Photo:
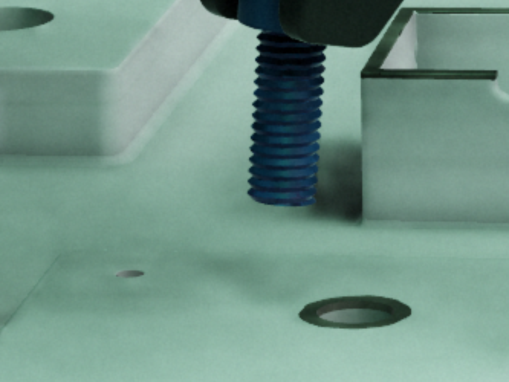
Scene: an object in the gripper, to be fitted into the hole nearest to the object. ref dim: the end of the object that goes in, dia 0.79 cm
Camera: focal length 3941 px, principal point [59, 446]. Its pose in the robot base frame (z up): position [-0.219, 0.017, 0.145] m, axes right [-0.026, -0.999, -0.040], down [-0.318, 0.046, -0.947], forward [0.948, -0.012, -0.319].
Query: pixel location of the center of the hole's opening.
[355, 312]
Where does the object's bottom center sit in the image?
[281, 199]
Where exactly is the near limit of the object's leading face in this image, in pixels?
[281, 206]
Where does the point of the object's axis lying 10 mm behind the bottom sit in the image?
[287, 112]
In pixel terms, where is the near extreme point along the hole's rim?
[356, 323]
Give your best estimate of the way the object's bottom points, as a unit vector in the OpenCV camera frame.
[-0.05, 0.96, 0.28]
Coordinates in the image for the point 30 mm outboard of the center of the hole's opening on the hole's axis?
[351, 52]
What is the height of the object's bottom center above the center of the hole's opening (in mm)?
13
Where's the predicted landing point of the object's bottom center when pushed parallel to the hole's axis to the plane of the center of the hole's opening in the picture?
[283, 306]
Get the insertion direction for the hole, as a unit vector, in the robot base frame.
[0.00, 0.00, -1.00]
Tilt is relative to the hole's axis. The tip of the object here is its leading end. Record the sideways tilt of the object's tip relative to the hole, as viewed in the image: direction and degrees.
Left, 5°
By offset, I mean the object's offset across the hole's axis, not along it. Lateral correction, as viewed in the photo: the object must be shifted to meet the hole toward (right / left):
Right
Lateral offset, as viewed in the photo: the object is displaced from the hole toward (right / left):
Left
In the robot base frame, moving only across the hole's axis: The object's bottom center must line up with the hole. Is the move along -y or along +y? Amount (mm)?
8 mm -y
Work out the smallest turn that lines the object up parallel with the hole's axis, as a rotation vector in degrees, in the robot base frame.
[-5, -2, 0]
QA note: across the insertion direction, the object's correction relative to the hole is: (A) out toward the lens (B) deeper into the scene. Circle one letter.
A
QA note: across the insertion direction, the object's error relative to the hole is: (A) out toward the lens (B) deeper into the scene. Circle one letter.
B
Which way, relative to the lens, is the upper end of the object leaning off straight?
Away from the lens
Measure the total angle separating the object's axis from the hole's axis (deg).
5
